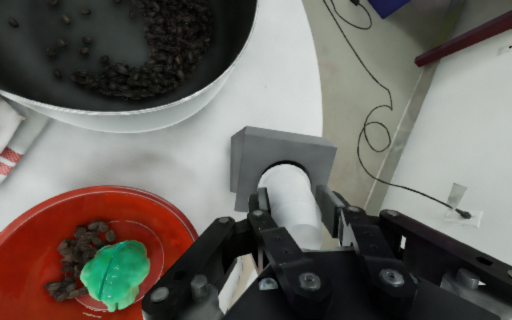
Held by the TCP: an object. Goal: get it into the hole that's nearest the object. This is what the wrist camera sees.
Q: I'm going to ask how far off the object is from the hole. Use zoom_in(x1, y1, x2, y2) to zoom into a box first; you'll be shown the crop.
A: zoom_in(190, 120, 330, 260)
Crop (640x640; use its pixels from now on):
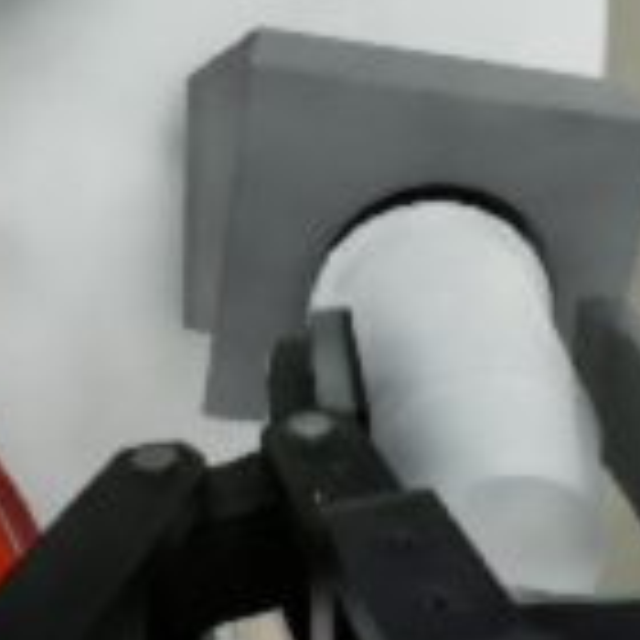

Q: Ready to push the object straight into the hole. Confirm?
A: Not yet. Tilt the object's tail end 3° towards the camera, pivoting on its leading end. Shift the object 2.0 mm right and 1.2 mm towards the camera. Then push it straight in.
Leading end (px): (428, 312)
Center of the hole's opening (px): (435, 298)
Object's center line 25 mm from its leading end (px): (451, 380)
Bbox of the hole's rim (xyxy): [315, 184, 556, 404]
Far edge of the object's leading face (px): (456, 410)
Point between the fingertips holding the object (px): (459, 352)
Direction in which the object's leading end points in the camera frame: [-0.04, -0.36, 0.93]
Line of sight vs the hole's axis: 26°
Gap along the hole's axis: 2.6 mm
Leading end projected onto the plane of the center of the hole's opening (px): (427, 306)
